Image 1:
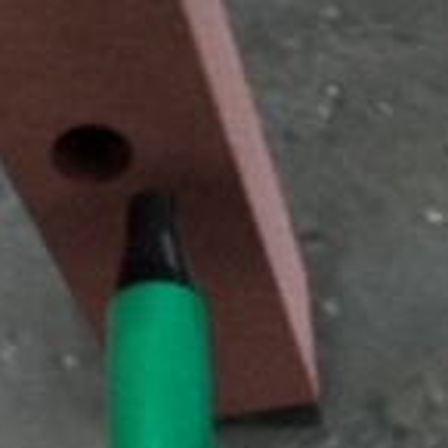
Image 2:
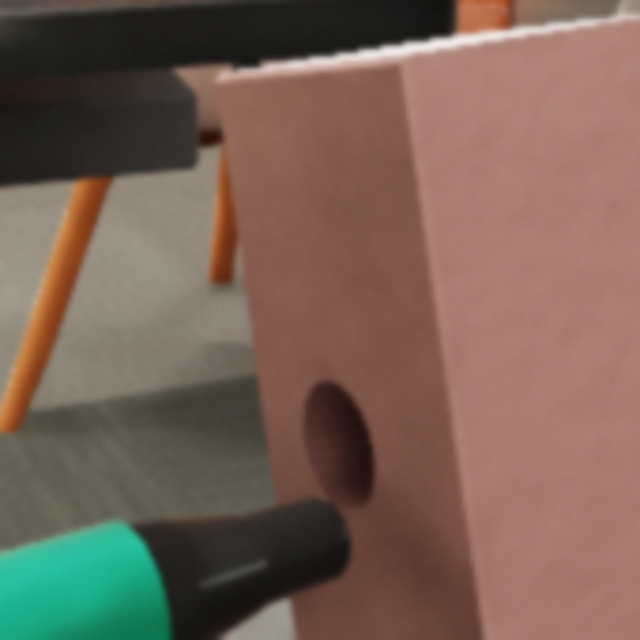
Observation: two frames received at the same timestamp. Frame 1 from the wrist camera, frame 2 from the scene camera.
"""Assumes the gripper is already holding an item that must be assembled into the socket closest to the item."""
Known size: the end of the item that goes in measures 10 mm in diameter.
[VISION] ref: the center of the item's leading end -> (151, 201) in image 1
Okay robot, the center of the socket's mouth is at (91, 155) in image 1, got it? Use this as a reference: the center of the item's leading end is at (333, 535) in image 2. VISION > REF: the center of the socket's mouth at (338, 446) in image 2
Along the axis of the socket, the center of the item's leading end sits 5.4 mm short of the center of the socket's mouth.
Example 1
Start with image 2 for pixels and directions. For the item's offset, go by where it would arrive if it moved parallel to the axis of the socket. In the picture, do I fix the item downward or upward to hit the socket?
Fix it upward in the picture.
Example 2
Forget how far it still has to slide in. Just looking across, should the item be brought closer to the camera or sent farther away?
farther away
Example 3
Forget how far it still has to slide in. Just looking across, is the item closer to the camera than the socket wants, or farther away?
closer
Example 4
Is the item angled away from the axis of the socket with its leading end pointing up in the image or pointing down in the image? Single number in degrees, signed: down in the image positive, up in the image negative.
-1
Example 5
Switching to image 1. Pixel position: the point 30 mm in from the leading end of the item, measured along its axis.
(157, 398)
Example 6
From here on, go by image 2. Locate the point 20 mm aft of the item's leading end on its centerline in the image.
(102, 609)
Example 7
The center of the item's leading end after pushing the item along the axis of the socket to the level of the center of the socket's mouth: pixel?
(390, 518)
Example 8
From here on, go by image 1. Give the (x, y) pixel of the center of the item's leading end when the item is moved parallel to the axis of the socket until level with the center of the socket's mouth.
(151, 170)
